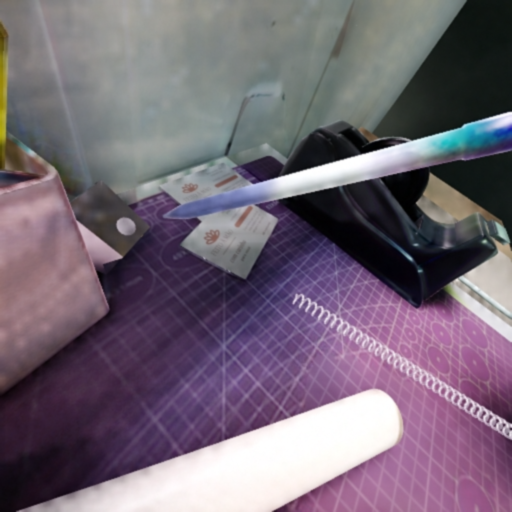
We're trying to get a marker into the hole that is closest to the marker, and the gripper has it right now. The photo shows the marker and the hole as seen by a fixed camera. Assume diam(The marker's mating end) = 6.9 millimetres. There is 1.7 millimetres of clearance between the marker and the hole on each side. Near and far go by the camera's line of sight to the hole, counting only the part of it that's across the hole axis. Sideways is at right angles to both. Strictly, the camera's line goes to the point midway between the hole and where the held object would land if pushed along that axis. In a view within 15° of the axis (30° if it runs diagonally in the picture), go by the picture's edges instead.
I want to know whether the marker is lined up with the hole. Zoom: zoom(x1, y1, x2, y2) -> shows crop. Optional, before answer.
zoom(90, 130, 230, 270)
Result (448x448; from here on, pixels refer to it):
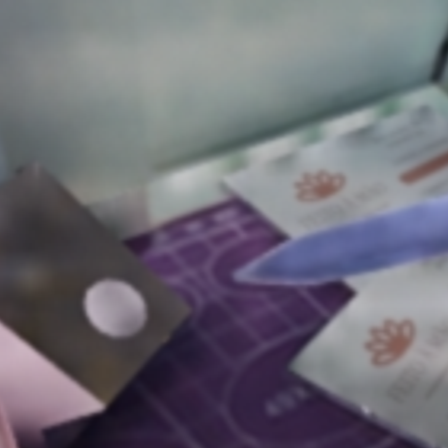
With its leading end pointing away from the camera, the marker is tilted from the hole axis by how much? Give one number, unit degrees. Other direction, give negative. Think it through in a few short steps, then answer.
If it were straight, the marker would be seen about 37° from end-on
It's seen about 39° from end-on
Its tail end leans 39 - 37 = 2° away from the camera, so its leading end points towards the camera
Final answer: -2
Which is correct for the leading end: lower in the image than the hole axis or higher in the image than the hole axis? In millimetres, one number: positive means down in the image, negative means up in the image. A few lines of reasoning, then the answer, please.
Leading end at (237, 277), hole at (116, 308)
Gap along the axis ≈ 34.9 mm
Pushed straight in, it lands at (125, 326)
Its miss has a component of 20.2 px down in the image
Scale that way ≈ 5.98 px/mm
Offset = 20.2 / 5.98 = 3.4 mm
Final answer: 3.4
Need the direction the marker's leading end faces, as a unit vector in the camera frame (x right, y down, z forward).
[-0.86, 0.07, 0.51]
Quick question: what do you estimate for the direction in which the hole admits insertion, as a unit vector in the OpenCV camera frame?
[-0.81, 0.15, 0.57]
